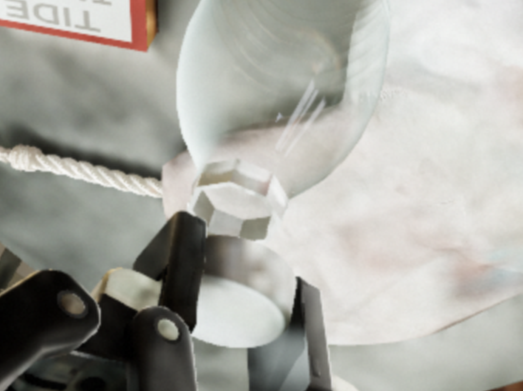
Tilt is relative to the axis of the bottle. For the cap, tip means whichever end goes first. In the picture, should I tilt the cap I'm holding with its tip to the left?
No
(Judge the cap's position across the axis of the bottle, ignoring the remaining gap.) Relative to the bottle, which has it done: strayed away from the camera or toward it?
toward
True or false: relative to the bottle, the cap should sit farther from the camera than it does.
True
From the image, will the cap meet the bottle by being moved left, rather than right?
Yes
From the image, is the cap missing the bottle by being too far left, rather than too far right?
No
